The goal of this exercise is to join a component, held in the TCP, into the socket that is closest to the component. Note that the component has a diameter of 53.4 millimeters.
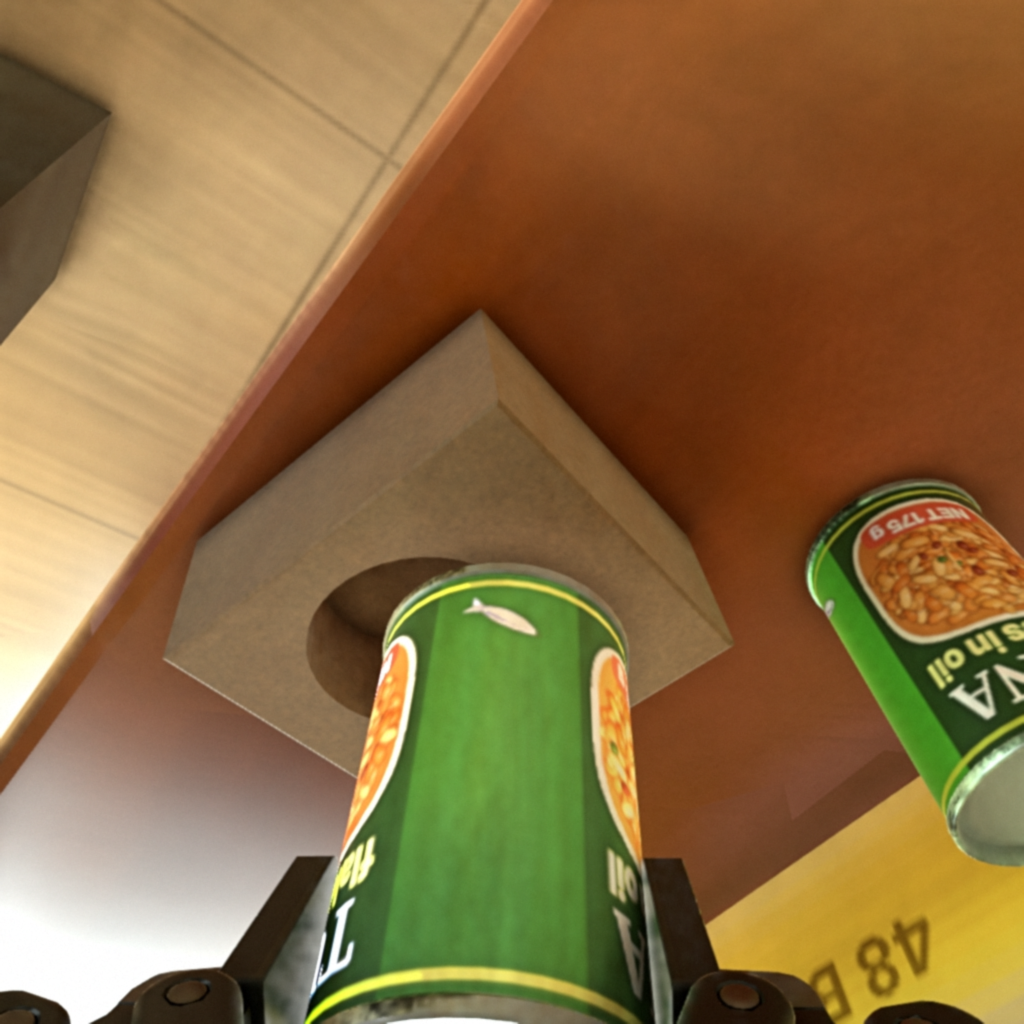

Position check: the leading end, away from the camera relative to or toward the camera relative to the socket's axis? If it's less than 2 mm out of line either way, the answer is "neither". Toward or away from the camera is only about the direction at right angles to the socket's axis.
Toward
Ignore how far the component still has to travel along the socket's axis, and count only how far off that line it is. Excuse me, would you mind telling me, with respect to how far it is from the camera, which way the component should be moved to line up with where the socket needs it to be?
Farther from the camera
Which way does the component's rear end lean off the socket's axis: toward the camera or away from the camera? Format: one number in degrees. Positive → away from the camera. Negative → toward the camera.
0
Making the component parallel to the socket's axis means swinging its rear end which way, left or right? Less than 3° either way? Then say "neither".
Right
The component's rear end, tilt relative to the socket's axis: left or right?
Left
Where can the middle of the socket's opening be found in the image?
(424, 647)
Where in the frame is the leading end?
(506, 655)
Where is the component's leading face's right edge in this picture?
(628, 656)
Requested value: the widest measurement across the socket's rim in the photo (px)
233 px
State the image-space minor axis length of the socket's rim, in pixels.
168 px
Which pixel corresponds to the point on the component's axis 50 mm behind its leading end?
(492, 861)
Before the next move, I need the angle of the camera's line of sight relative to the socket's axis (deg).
44°
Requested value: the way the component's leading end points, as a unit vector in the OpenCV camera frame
[0.04, -0.59, 0.81]
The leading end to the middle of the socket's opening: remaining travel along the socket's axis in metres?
0.0131 m
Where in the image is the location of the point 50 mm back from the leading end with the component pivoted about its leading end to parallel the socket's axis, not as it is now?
(535, 859)
